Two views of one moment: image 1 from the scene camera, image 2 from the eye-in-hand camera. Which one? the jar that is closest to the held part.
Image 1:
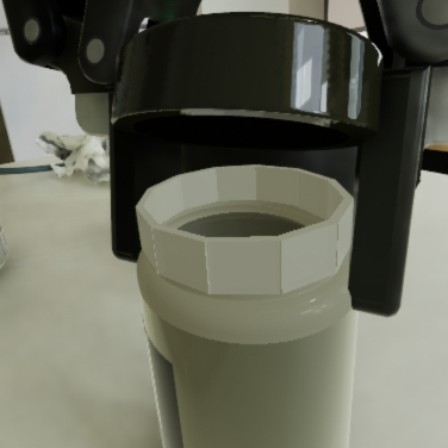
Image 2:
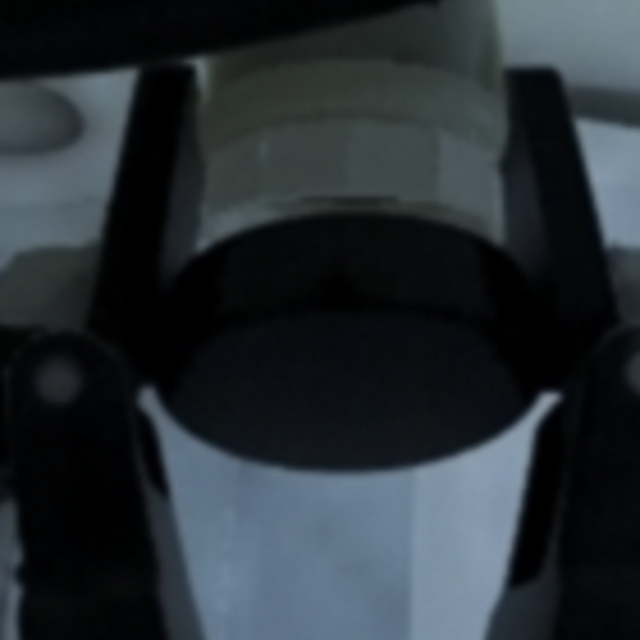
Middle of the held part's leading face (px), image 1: (235, 136)
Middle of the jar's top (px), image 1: (237, 192)
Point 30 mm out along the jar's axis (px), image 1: (229, 20)
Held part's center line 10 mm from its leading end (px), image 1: (239, 82)
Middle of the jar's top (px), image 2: (352, 243)
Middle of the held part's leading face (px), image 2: (349, 323)
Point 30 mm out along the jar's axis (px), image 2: (345, 477)
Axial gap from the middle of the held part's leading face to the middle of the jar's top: 10.7 mm
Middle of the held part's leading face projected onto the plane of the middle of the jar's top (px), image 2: (351, 241)
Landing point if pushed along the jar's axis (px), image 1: (237, 191)
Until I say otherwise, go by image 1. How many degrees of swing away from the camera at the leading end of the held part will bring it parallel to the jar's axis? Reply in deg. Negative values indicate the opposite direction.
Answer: 19
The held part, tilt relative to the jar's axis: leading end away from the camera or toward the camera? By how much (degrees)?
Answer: Toward, 19 degrees
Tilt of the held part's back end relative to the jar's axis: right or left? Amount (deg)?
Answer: Right, 7 degrees
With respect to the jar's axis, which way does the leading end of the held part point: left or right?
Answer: Left
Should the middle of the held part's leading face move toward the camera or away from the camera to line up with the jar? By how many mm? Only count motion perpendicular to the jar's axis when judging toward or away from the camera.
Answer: Toward, 0.6 mm
